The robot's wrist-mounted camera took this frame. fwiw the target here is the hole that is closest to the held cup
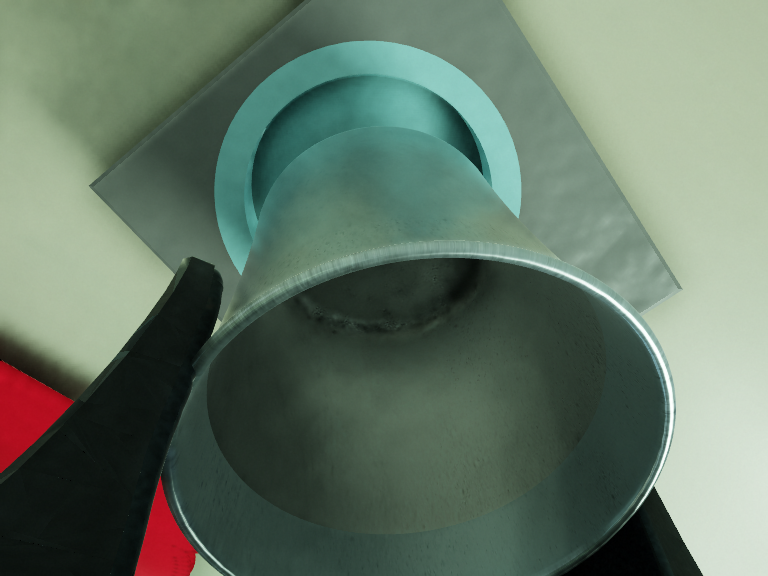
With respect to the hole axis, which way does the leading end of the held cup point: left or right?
Left
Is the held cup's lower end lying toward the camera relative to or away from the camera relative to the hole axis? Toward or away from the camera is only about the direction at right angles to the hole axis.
Away
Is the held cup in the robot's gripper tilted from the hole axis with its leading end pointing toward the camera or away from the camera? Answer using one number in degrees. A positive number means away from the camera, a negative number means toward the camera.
-9
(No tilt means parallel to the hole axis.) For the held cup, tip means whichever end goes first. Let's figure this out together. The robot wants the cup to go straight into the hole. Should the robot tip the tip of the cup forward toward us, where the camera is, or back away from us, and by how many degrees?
Back away from us, 9 degrees.
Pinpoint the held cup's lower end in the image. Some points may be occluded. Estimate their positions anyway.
(378, 237)
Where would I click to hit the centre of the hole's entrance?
(369, 204)
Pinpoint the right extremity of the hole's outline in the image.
(492, 191)
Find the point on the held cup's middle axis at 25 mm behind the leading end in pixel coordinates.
(388, 288)
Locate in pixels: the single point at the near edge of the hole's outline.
(356, 74)
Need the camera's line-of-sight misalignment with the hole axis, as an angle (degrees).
16
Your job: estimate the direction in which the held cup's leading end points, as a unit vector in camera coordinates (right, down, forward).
[-0.10, -0.52, 0.85]
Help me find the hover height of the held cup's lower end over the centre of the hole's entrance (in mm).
11.8
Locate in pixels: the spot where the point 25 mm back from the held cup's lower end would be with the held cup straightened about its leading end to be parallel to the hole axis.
(382, 274)
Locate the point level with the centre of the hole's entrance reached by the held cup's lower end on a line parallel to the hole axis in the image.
(376, 223)
